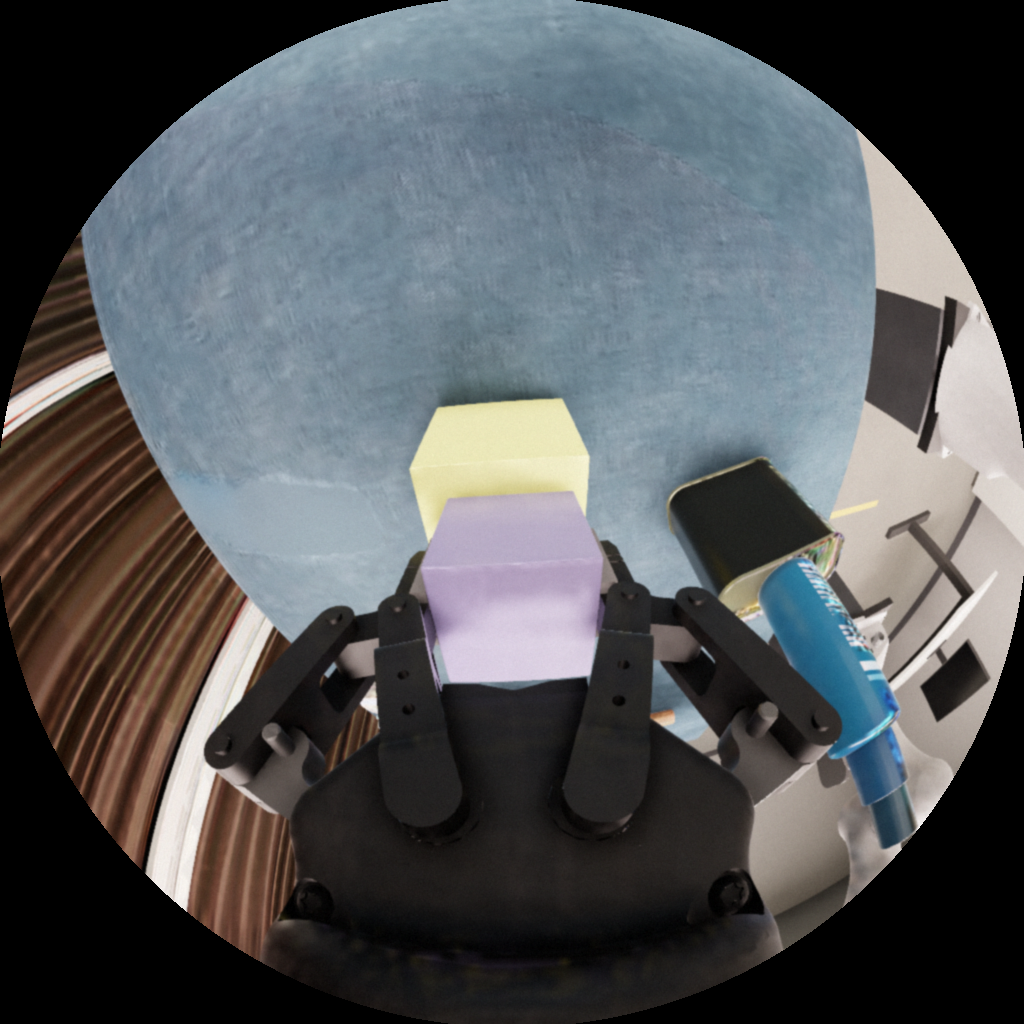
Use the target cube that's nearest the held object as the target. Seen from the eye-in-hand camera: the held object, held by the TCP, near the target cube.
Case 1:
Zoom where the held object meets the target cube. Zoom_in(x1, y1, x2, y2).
zoom_in(340, 360, 720, 740)
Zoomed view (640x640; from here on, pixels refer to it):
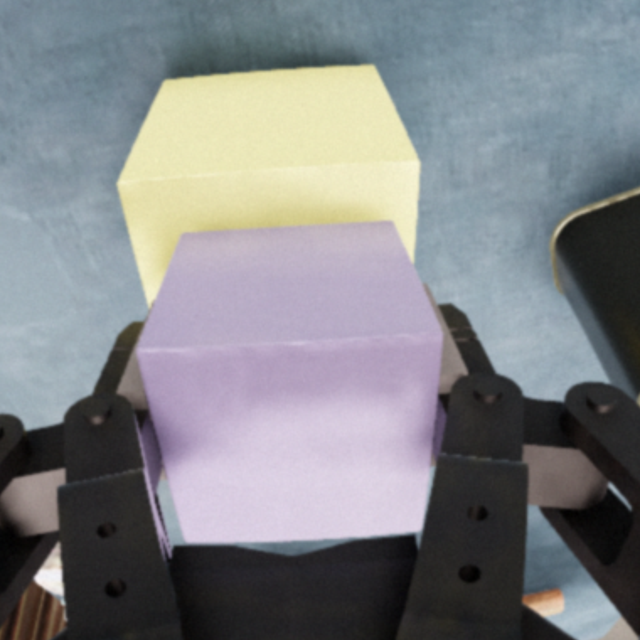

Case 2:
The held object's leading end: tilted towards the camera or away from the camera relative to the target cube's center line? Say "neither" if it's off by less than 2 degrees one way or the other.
away

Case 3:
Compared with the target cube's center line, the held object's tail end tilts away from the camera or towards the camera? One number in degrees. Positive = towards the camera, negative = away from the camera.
+12

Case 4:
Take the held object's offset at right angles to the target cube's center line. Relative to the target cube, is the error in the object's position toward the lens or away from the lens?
Away from the lens

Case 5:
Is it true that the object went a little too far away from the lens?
Yes

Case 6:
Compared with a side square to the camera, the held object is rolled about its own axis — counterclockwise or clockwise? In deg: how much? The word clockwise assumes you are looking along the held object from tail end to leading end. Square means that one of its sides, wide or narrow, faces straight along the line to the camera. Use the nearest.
counterclockwise, 2 degrees
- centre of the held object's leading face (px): [292, 318]
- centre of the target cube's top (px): [278, 290]
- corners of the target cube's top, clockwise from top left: [114, 182], [422, 160], [404, 372], [170, 386]
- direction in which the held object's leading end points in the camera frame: [-0.01, -0.42, 0.91]
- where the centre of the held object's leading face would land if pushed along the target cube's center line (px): [292, 299]
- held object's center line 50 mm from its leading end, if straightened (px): [300, 491]
